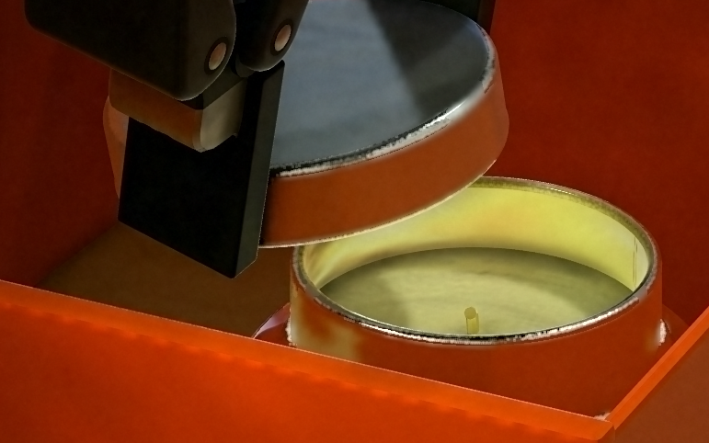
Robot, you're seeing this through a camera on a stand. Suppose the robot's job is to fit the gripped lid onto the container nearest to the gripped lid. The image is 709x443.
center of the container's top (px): (476, 252)
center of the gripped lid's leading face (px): (312, 152)
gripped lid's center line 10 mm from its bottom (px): (302, 97)
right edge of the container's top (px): (663, 251)
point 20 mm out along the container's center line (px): (476, 137)
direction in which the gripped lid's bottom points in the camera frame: [0.14, 0.87, 0.48]
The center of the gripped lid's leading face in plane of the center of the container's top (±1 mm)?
no
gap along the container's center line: 11 mm
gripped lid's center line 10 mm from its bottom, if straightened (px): (311, 95)
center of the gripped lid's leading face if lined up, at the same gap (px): (476, 190)
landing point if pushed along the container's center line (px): (313, 213)
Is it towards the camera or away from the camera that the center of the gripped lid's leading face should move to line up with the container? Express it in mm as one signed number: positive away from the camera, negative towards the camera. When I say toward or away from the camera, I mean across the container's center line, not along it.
-14
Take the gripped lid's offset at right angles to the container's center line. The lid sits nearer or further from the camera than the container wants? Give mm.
Further, 14 mm.
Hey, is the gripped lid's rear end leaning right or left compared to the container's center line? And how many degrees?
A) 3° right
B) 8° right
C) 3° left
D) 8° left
D
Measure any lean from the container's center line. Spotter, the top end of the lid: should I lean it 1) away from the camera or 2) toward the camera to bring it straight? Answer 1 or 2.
1
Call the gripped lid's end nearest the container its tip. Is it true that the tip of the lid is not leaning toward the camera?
Yes
